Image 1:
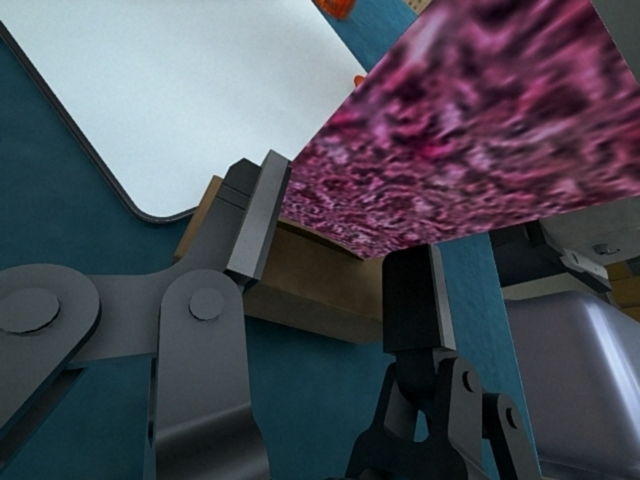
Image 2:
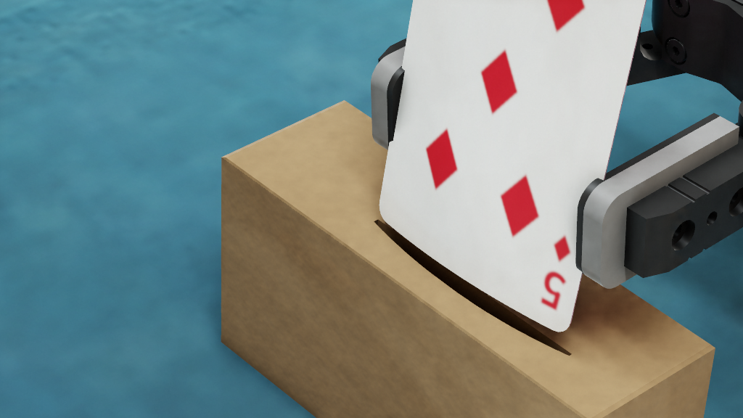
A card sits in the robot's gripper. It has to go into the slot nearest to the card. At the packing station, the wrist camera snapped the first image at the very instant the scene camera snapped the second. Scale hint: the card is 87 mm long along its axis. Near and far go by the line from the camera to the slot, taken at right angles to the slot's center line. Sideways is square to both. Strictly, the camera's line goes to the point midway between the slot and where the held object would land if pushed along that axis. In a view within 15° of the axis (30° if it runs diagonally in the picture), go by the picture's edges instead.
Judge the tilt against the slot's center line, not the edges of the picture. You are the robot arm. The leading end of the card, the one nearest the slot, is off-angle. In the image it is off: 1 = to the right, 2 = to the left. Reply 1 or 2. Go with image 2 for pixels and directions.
2
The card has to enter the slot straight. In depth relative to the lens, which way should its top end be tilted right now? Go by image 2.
Toward the lens
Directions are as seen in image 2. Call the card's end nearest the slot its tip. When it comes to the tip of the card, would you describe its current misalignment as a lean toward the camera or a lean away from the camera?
Toward
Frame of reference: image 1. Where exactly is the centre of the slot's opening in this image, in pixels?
(311, 236)
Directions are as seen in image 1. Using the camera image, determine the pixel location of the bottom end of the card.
(315, 233)
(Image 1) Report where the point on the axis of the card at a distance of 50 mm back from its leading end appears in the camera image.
(410, 188)
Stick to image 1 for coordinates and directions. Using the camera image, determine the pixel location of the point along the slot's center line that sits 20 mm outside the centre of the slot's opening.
(336, 214)
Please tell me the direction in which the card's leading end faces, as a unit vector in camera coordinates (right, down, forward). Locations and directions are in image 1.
[-0.49, 0.20, 0.85]
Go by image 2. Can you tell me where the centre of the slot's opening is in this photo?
(464, 288)
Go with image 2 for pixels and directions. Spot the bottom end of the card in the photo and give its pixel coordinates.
(464, 275)
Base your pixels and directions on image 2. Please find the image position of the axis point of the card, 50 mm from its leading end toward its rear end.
(509, 50)
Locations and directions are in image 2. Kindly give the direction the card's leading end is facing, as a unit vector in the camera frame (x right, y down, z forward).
[-0.16, 0.88, 0.45]
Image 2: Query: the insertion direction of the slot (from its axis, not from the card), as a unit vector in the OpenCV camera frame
[-0.04, 0.80, 0.60]
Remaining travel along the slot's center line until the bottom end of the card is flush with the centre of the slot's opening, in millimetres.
3 mm
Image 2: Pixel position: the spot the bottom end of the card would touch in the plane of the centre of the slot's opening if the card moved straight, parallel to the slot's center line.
(463, 288)
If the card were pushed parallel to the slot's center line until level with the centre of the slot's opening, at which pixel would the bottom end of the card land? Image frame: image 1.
(312, 236)
